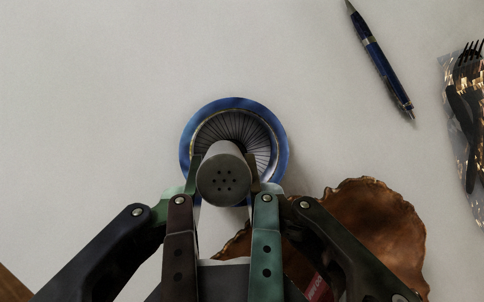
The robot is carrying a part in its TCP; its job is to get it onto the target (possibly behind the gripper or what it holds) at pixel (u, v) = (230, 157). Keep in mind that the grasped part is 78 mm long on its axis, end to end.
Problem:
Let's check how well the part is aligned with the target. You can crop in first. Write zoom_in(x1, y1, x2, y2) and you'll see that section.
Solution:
zoom_in(170, 110, 270, 210)
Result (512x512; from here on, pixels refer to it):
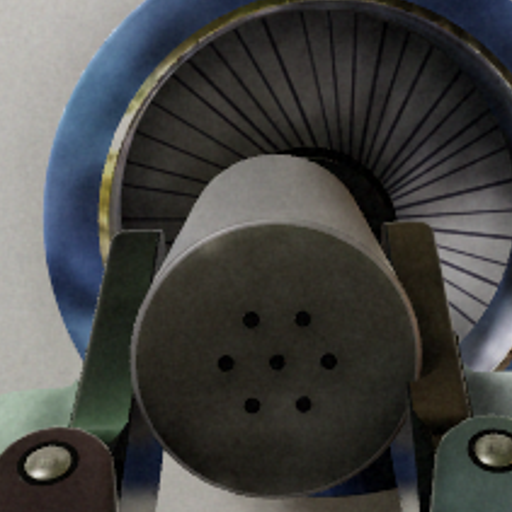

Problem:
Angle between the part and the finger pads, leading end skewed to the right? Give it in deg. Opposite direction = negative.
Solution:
-1

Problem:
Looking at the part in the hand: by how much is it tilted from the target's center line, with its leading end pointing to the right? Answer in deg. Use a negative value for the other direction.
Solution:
3

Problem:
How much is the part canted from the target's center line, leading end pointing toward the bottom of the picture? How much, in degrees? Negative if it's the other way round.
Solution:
-2

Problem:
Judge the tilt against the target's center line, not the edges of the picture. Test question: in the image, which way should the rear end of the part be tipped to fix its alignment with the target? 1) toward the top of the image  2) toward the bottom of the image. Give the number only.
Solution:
1

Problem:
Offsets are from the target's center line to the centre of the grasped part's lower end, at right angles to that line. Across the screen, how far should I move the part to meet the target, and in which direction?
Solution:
6.5 mm to the right
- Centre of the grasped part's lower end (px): (276, 242)
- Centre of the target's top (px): (312, 241)
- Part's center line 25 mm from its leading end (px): (276, 269)
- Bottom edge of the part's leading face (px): (277, 329)
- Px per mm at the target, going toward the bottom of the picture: 5.5
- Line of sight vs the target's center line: 9 degrees

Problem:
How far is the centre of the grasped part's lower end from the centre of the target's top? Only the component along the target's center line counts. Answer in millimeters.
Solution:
Hard to tell when looking along the axis: roughly 0 to 15 mm. A side view would help.
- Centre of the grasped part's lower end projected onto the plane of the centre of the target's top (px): (275, 241)
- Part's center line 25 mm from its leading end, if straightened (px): (285, 263)
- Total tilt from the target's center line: 4 degrees
